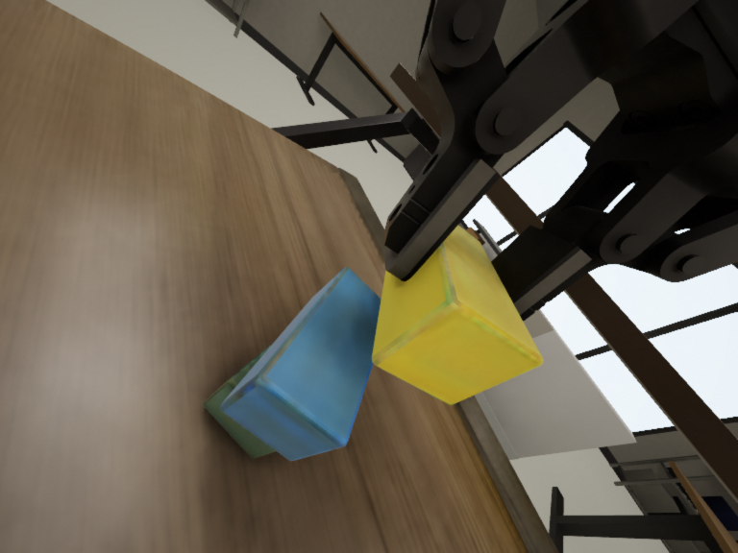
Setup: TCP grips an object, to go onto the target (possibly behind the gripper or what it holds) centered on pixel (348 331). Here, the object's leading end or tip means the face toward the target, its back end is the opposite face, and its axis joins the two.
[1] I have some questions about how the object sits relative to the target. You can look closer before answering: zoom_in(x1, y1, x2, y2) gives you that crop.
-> zoom_in(190, 190, 540, 540)
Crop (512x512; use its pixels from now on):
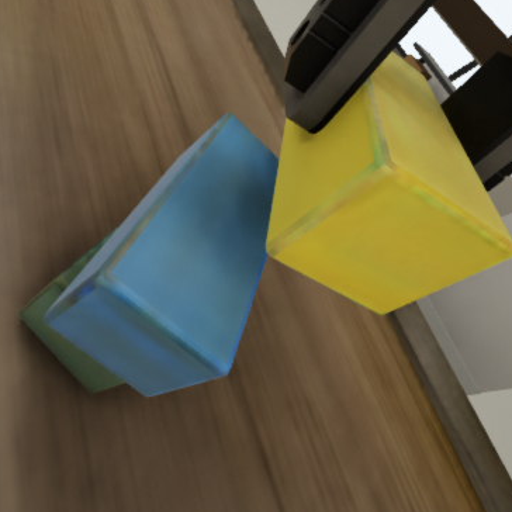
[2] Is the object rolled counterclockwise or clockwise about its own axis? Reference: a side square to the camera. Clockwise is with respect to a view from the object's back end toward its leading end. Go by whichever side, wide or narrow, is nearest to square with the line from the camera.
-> counterclockwise
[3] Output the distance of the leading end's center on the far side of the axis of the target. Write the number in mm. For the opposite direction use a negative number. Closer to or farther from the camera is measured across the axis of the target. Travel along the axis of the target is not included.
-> 19.9
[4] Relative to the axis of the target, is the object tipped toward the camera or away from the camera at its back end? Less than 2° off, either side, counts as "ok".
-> toward
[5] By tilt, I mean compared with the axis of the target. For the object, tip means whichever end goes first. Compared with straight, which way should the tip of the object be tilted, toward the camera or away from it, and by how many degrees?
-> Toward the camera, 4°
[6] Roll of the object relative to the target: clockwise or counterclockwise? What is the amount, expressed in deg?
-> 9° counterclockwise
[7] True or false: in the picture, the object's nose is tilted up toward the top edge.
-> False
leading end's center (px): [324, 176]
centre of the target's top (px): [231, 206]
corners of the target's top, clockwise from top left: [229, 108], [295, 173], [234, 380], [98, 275]
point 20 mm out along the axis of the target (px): [290, 166]
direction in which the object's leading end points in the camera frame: [-0.55, 0.63, 0.54]
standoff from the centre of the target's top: 15.1 mm
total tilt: 8°
